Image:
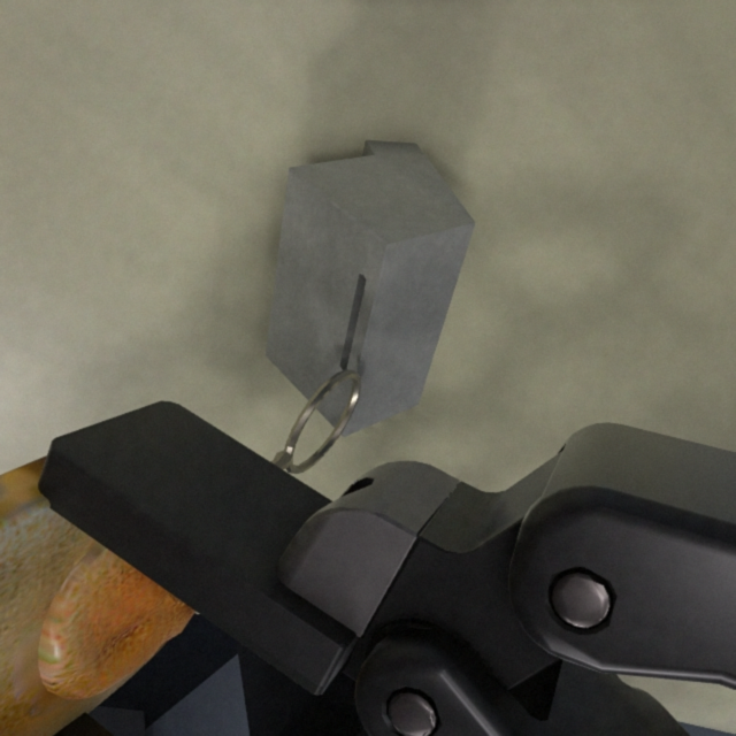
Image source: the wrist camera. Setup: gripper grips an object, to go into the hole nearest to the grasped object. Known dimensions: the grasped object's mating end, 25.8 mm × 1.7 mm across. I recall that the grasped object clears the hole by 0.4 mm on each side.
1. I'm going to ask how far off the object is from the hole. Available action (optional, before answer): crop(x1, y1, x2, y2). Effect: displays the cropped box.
crop(70, 140, 510, 580)
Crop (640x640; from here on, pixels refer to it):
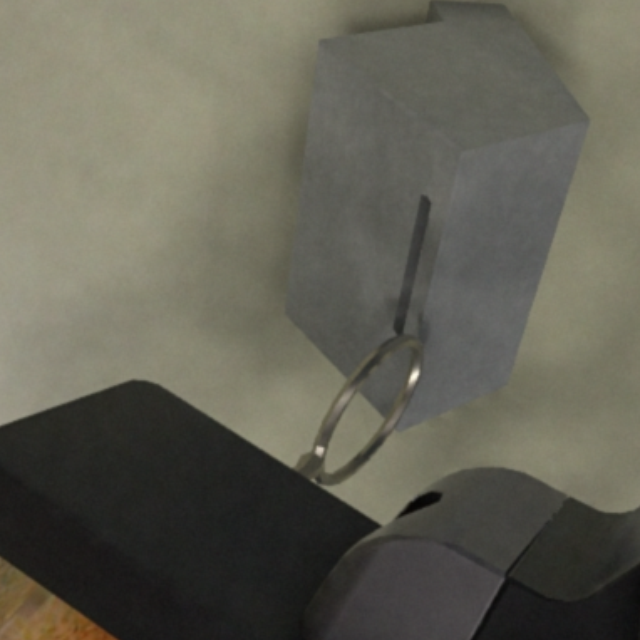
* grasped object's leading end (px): (410, 389)
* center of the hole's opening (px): (411, 269)
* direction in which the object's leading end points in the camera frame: [0.45, -0.19, 0.87]
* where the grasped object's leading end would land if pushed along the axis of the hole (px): (423, 384)
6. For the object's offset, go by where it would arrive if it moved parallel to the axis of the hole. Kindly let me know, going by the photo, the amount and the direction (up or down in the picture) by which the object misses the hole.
Down, 18 mm
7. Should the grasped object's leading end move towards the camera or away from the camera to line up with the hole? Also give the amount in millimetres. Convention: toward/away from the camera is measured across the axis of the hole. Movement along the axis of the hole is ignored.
towards, 8 mm
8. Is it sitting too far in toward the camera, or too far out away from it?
Too far out away from it
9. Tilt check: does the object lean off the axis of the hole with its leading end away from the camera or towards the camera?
away
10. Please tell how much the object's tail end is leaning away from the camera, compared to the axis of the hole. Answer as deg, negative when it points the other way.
-25
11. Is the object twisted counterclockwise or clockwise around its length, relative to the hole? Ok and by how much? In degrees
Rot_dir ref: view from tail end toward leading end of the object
counterclockwise, 1°
